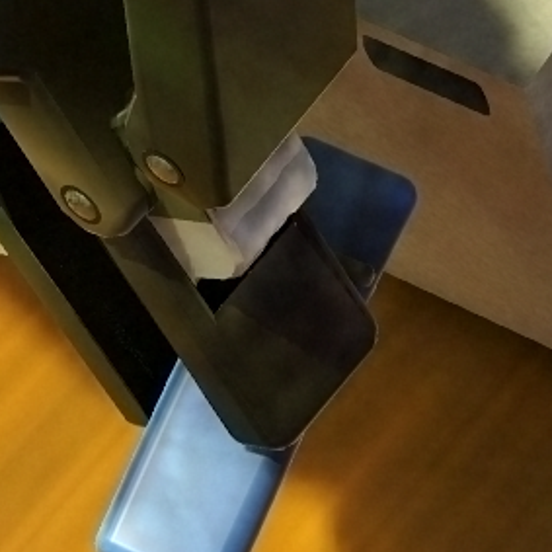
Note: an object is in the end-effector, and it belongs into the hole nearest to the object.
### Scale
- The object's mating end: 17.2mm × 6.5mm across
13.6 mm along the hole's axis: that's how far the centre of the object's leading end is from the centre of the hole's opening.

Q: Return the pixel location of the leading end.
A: [360, 158]
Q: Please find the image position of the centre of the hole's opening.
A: [425, 75]
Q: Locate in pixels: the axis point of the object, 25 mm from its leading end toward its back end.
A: [268, 340]
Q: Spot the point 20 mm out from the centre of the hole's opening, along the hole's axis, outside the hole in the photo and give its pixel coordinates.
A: [334, 200]
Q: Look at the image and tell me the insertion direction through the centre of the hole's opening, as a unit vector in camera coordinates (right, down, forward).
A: [0.56, -0.75, 0.35]
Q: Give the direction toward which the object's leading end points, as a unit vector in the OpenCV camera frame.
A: [0.44, -0.86, 0.26]
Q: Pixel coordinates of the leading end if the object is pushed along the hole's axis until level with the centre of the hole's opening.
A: [422, 73]
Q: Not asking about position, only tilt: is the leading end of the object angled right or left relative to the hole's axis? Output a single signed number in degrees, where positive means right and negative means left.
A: -9
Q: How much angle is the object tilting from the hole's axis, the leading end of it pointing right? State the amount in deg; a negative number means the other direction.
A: -9
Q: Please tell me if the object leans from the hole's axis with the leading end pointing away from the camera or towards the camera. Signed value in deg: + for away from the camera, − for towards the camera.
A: -5
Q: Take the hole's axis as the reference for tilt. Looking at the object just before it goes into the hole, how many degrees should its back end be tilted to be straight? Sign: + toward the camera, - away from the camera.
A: +5°
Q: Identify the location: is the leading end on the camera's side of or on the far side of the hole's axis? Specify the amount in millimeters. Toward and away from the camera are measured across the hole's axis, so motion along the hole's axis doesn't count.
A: 0 mm
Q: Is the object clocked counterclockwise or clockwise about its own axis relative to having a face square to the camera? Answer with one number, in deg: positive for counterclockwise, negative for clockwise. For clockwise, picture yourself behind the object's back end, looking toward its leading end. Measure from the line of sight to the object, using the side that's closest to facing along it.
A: 12
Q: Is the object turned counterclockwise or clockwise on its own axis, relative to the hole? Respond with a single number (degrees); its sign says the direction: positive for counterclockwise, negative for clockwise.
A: -15
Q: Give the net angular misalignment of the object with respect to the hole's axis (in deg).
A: 10
